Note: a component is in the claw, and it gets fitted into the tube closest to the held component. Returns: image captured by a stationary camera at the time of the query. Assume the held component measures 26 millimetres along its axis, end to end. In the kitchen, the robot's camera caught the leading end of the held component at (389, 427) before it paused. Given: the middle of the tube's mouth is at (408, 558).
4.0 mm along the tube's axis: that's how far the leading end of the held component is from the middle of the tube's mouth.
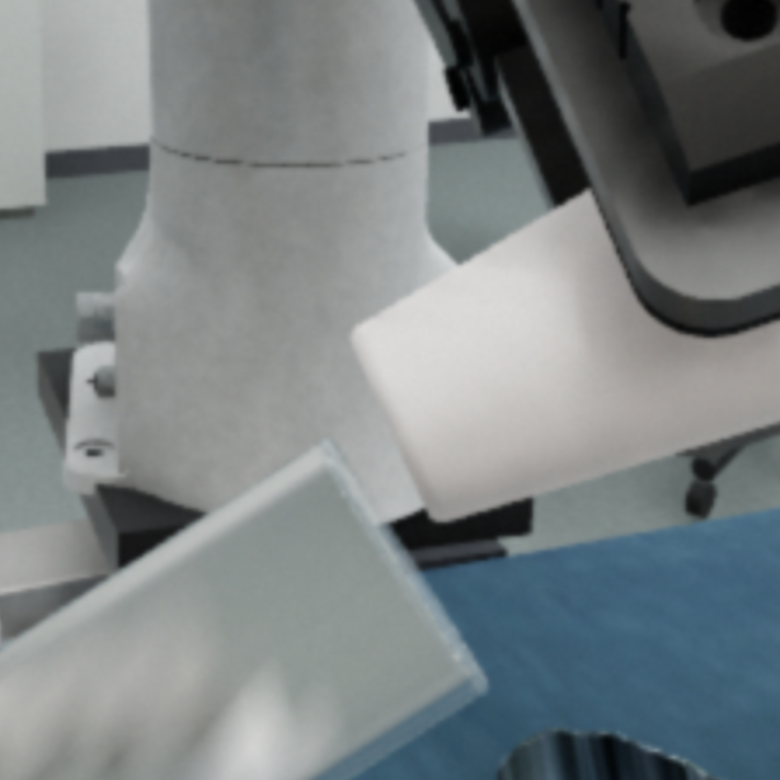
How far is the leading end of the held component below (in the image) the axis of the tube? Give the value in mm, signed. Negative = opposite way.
-8

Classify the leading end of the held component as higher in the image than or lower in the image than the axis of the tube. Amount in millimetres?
Higher, 8 mm

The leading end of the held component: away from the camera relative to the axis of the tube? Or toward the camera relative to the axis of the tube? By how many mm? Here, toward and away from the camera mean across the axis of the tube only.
Hard to tell from this view: somewhere between 9 mm toward and 15 mm away. A closer look or another angle would help.

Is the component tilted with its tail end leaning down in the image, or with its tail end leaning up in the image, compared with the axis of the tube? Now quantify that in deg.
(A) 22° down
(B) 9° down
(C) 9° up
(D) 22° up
B

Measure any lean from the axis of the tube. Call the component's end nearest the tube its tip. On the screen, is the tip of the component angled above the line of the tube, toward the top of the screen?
Yes

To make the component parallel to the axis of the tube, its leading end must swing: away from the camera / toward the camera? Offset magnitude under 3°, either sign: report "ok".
ok
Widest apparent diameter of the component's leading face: 217 px
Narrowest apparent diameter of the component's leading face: 2 px
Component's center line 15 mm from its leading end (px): (582, 343)
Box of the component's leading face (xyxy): [345, 330, 434, 528]
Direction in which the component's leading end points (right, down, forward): [-0.91, 0.41, 0.06]
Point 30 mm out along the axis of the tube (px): (756, 334)
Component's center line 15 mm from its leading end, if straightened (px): (565, 314)
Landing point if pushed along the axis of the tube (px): (342, 458)
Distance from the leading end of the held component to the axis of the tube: 9 mm
